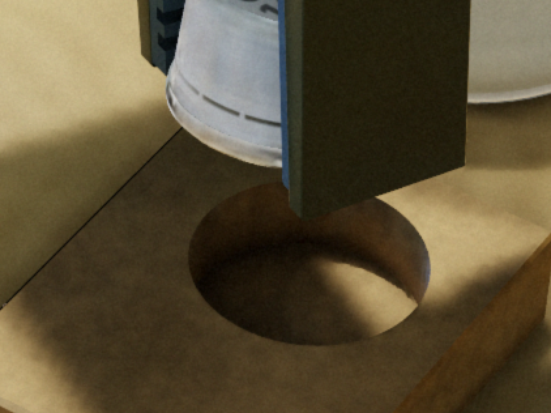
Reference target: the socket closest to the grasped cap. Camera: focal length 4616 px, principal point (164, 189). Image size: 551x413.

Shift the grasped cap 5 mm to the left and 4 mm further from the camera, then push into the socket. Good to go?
No. That move goes the wrong way. Tilt the grasped cap's tail end 3 degrees to the left and 12 degrees nearer to the camera, pivoting on its leading end. Shift the grasped cap 5 mm to the right and 4 mm further from the camera. Then guide it straight in.

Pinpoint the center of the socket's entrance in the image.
(309, 261)

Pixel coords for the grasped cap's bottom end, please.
(286, 112)

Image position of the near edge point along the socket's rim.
(302, 345)

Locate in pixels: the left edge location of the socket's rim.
(188, 251)

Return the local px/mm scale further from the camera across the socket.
5.0

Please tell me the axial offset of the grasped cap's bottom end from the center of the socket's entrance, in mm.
29 mm

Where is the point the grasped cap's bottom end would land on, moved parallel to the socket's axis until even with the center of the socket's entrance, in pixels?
(273, 277)
